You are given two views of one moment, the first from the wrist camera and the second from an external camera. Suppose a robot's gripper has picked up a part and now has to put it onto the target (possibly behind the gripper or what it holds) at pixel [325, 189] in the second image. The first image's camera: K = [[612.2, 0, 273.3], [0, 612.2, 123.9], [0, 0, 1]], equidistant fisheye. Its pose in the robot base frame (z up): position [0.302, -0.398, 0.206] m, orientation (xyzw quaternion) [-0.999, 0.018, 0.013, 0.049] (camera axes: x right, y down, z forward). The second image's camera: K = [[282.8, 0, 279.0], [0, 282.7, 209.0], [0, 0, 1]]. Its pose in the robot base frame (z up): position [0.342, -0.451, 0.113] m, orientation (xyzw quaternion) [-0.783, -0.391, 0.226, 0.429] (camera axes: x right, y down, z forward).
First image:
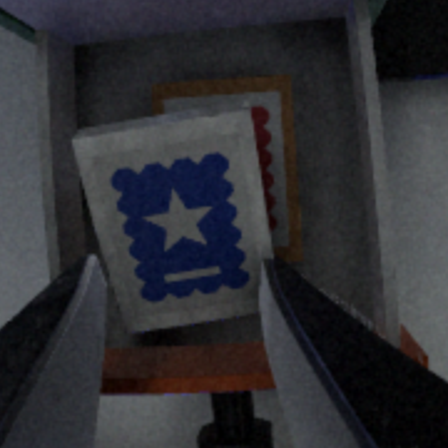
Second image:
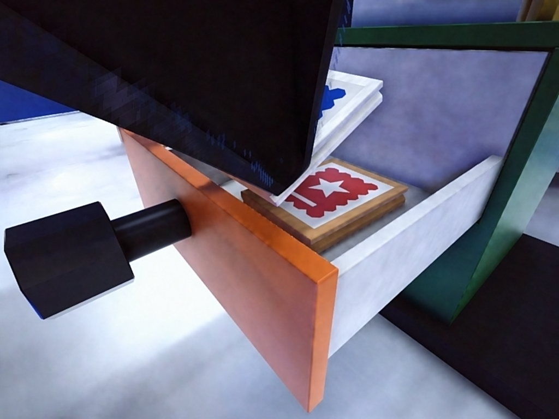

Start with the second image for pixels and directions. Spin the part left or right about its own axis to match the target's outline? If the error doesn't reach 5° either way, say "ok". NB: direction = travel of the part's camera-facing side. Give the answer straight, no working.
Left
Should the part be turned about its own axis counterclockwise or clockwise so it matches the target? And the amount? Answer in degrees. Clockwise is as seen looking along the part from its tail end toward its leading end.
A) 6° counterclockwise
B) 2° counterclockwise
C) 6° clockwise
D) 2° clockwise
C
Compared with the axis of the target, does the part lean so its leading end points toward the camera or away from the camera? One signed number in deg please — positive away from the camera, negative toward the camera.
22
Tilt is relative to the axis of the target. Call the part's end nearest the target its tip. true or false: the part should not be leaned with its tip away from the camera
true
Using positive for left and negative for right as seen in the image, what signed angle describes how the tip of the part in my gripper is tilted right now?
-11°
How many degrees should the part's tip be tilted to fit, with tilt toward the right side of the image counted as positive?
-11°
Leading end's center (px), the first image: [182, 217]
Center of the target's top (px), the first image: [226, 172]
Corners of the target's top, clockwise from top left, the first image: [152, 82], [293, 73], [303, 263], [160, 268]
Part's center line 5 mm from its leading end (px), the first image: [182, 229]
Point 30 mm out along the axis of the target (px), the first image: [208, 168]
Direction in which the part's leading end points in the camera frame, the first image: [-0.13, -0.30, 0.95]
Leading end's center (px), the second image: [288, 131]
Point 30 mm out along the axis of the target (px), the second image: [333, 82]
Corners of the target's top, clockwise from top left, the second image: [240, 190], [334, 157], [410, 187], [309, 240]
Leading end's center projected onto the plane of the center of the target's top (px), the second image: [288, 189]
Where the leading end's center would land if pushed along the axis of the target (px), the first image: [196, 213]
